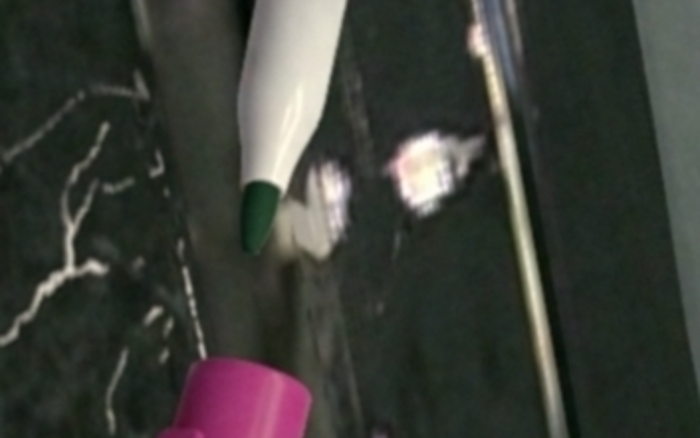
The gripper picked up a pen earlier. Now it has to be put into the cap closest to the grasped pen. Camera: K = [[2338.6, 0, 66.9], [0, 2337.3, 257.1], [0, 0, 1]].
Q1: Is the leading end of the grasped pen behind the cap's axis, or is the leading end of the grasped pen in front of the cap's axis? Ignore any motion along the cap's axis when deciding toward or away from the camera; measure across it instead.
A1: behind
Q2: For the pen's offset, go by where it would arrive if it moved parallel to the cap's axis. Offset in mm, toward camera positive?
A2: -3 mm
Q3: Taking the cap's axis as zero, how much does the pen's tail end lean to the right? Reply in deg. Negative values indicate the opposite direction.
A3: -3
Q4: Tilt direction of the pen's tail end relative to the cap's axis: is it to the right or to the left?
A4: left
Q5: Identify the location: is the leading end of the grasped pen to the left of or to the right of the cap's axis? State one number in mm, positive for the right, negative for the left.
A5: -3
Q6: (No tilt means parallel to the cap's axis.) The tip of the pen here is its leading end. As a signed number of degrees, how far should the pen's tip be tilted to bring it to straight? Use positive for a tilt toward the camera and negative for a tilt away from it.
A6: -8°
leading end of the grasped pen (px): [249, 254]
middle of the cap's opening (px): [250, 382]
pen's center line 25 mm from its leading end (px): [294, 31]
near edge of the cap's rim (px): [255, 366]
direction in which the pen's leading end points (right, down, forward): [-0.21, 0.85, -0.48]
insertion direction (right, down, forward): [-0.26, 0.90, -0.35]
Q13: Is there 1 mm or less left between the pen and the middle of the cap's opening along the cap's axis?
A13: no
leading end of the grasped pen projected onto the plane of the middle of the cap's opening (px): [215, 385]
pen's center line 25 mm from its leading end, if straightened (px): [311, 13]
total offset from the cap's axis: 4 mm
